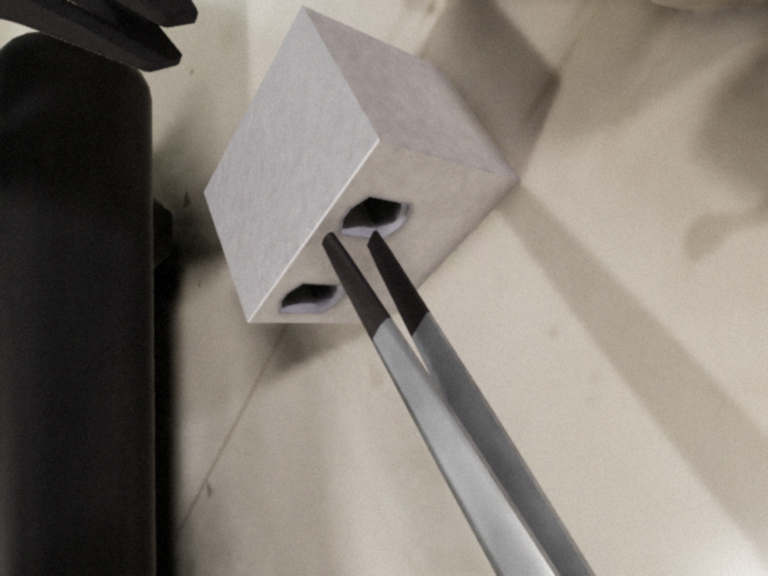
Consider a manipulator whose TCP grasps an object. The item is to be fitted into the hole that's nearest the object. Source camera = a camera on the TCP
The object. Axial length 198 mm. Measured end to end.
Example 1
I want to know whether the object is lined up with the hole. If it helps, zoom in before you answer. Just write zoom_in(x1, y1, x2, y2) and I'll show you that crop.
zoom_in(170, 90, 510, 430)
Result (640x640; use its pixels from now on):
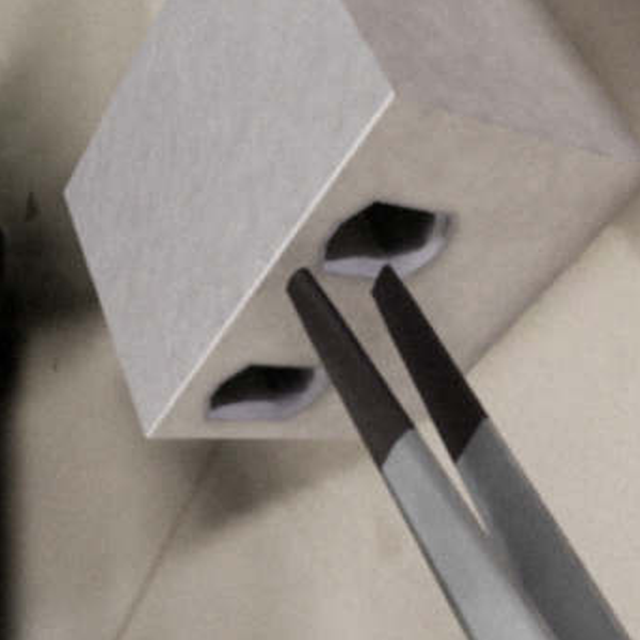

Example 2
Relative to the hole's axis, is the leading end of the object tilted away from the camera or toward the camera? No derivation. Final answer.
Away

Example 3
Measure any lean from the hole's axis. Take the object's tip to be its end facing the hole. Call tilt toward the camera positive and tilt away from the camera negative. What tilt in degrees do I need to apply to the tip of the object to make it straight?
+4°

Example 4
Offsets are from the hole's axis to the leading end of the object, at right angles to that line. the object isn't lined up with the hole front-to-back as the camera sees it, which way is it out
forward, toward the camera

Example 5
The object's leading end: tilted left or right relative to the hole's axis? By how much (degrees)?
Left, 3°

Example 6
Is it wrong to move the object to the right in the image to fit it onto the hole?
No

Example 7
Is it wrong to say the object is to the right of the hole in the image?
Yes
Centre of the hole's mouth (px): (387, 243)
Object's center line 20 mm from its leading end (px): (401, 387)
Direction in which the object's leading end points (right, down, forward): [-0.43, -0.73, 0.53]
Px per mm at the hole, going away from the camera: 4.1
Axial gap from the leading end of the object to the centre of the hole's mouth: 3.9 mm
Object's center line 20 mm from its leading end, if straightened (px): (395, 396)
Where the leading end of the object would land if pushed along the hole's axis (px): (329, 259)
